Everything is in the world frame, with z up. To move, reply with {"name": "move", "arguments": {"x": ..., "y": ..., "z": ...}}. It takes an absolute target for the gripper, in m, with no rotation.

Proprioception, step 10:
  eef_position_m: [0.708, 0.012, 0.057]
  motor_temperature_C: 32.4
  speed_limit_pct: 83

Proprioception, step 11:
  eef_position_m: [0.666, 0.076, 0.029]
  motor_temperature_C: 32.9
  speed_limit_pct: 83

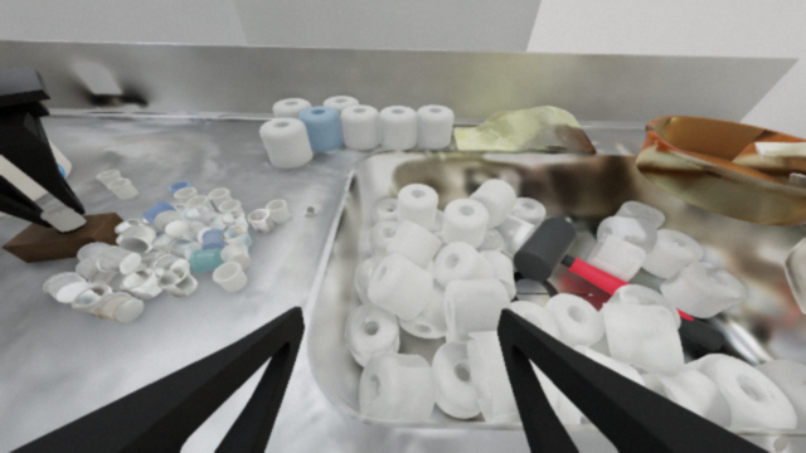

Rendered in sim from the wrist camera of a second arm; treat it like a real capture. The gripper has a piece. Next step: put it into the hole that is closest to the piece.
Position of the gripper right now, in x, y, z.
[0.666, 0.076, 0.029]
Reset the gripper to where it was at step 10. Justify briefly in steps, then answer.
Now at [0.666, 0.076, 0.029]
Move by [0.042, -0.064, 0.028]
x: 0.666 + 0.042 = 0.708
y: 0.076 - 0.064 = 0.012
z: 0.029 + 0.028 = 0.057
Final answer: {"name": "move", "arguments": {"x": 0.708, "y": 0.012, "z": 0.057}}
